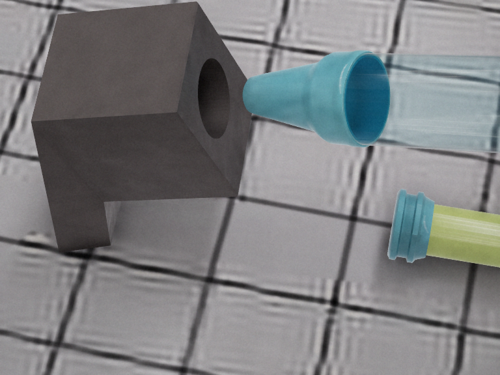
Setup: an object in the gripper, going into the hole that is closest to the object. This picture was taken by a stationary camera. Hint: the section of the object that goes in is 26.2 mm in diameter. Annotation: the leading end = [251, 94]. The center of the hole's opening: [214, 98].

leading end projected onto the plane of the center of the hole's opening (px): [221, 96]
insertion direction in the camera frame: [-0.93, 0.04, 0.37]
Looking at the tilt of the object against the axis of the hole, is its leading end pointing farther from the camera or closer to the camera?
farther
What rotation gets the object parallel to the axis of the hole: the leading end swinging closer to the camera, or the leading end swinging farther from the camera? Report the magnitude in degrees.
13° closer
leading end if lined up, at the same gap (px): [244, 96]
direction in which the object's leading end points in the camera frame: [-0.82, -0.07, 0.56]
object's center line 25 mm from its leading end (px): [313, 97]
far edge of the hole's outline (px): [229, 97]
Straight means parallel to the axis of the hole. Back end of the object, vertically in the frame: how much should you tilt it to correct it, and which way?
5°, up
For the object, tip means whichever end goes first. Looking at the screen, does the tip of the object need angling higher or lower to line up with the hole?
Lower
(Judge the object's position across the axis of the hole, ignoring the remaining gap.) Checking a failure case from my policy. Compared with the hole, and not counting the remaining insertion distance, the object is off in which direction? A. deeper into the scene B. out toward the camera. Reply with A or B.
A
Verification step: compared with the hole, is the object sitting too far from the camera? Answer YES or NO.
YES
